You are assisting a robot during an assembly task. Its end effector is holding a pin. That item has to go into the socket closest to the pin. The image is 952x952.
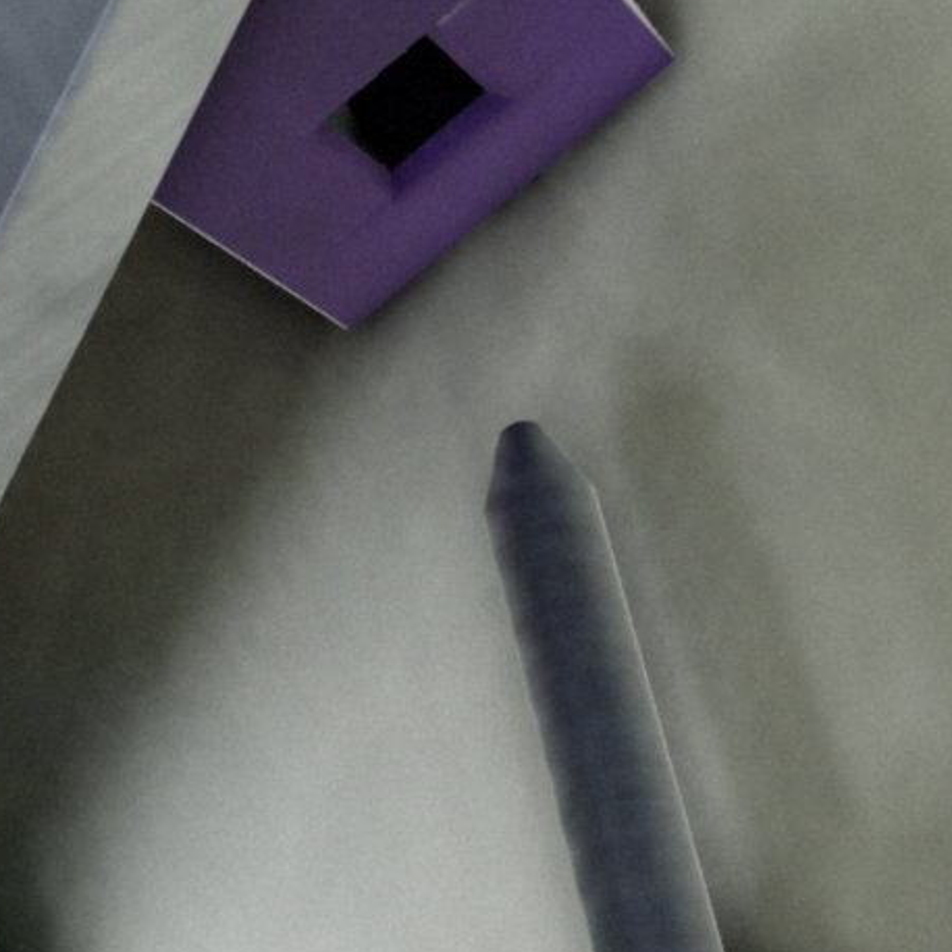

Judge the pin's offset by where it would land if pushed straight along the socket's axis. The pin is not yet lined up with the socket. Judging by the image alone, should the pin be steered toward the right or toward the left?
Toward the right

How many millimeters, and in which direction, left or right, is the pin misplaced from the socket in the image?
3.5 mm, left

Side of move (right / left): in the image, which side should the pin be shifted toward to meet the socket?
Right

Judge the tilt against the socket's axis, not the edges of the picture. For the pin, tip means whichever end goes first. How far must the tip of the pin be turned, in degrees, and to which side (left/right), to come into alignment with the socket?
14 degrees, left

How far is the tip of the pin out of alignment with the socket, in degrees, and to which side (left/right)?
14 degrees, right

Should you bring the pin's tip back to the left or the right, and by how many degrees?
The left, 14°
